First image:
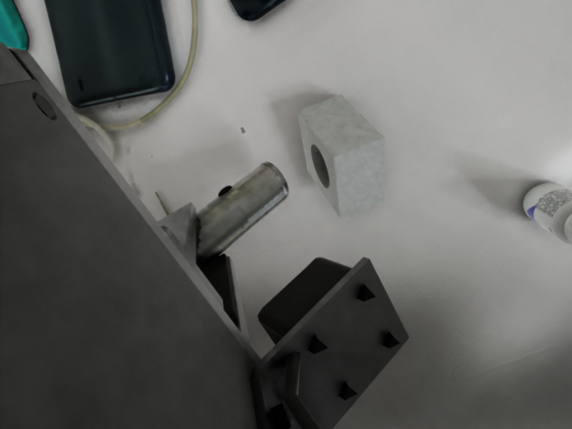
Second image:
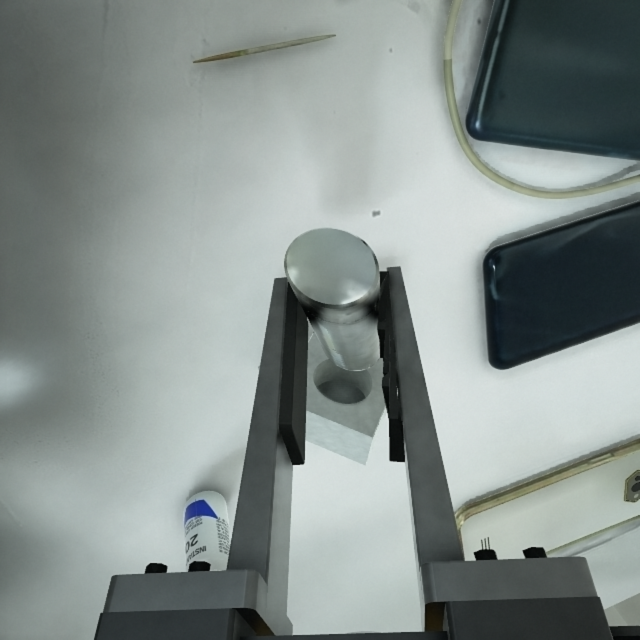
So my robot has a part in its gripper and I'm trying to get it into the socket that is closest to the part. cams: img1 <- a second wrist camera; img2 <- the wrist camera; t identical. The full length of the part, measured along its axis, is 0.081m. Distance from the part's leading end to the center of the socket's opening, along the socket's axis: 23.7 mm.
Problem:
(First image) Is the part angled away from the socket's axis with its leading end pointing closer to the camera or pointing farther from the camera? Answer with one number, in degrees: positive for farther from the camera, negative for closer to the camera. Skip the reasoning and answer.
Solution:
17
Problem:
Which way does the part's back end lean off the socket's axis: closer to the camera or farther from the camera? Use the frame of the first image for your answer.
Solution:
Closer
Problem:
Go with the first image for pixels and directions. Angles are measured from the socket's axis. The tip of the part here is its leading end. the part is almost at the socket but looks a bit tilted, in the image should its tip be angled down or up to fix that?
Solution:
its tip should be angled down.
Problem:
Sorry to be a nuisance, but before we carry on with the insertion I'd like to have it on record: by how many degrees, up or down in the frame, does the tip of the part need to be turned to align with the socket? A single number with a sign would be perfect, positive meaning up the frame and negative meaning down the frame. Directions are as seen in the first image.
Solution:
-14°
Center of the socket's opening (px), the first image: x=320, y=166
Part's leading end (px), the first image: x=275, y=180
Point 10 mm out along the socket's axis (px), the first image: x=302, y=173
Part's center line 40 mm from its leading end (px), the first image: x=212, y=228
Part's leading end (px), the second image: x=351, y=345
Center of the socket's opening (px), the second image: x=342, y=380
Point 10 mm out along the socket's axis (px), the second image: x=344, y=366
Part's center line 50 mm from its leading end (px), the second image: x=344, y=301
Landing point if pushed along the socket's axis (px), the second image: x=346, y=379
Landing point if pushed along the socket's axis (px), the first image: x=318, y=163
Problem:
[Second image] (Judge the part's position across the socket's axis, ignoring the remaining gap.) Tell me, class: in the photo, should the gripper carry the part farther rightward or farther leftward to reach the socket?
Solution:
It should carry it farther leftward.
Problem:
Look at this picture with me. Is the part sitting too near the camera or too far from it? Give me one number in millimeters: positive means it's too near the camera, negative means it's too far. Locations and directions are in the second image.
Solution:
-0.8 mm
